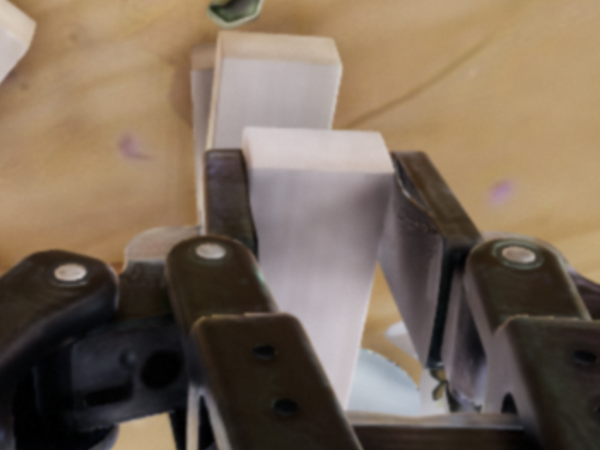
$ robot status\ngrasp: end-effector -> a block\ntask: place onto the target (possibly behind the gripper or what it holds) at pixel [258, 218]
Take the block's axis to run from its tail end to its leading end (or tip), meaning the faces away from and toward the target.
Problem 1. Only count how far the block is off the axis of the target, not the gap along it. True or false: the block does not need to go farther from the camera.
True
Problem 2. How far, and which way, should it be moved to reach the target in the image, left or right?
3.8 mm left
